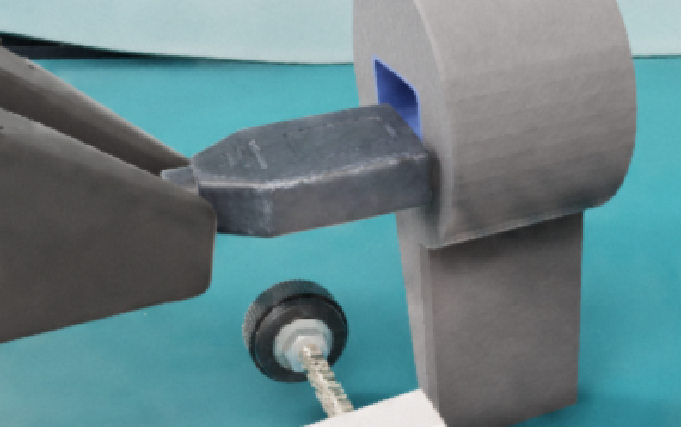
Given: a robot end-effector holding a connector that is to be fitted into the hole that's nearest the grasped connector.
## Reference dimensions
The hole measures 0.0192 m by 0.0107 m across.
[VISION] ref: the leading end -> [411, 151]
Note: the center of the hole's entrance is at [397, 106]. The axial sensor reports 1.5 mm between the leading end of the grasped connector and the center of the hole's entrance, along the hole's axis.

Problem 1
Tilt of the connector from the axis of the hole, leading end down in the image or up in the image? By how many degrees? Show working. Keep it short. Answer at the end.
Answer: Leading end at [411, 151]
30 mm back along its center line: [201, 193]
If it were straight, that would be at [202, 197]
The difference has a component of 4.4 px up in the image
At about 7.48 px/mm, that's 4.4 / 7.48 = 0.6 mm
Its back end leans asin(0.6 / 30) = 1° that way, so its leading end points down in the image
Answer: down, 1 degree
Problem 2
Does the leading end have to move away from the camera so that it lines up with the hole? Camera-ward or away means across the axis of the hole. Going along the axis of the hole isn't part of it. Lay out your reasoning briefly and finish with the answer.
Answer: Leading end at [411, 151], hole at [397, 106]
Gap along the axis ≈ 1.5 mm
Pushed straight in, it lands at [420, 149]
Its miss has a component of 14.3 px toward the camera
Scale that way ≈ 1.98 px/mm
Offset = 14.3 / 1.98 = 7.2 mm
Answer: yes
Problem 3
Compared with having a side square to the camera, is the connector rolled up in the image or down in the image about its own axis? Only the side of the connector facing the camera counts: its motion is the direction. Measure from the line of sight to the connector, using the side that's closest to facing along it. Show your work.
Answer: Across its leading end, its midline runs from [410, 123] to [411, 179]
Square to the camera, that would run from [404, 120] to [417, 183]
So it's rolled about 31° down in the image
Answer: down
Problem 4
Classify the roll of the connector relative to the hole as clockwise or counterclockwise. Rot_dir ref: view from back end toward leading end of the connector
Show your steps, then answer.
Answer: Across its leading end, its midline runs from [410, 123] to [411, 179]
Matched to the hole, that would run from [409, 121] to [413, 181]
So it's rolled about 7° clockwise
Answer: clockwise
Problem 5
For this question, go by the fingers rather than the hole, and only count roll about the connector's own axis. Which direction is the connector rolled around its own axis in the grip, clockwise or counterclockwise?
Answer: clockwise
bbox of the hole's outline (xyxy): [373, 56, 422, 160]
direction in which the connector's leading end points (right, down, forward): [0.92, -0.21, 0.33]
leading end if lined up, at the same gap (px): [387, 108]
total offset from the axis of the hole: 10.0 mm
